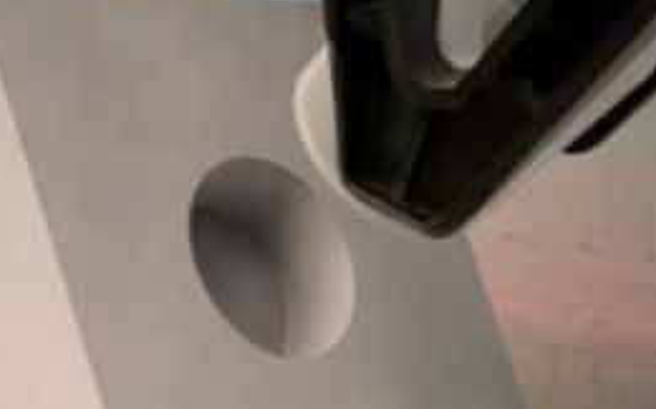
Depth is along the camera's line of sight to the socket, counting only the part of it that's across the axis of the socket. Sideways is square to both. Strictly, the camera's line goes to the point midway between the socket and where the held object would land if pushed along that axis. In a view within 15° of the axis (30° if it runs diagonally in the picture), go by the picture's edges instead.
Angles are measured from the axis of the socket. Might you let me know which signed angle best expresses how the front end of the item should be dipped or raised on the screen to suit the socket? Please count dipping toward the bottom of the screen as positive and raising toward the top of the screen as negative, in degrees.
-11.6°

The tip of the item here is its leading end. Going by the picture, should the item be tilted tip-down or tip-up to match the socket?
tip-up

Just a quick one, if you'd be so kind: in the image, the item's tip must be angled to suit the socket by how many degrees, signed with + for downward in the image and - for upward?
-11.6°

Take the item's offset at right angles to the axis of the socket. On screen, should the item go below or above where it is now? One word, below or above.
below

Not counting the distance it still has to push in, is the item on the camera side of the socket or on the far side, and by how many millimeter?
On the camera side, 2.6 mm.
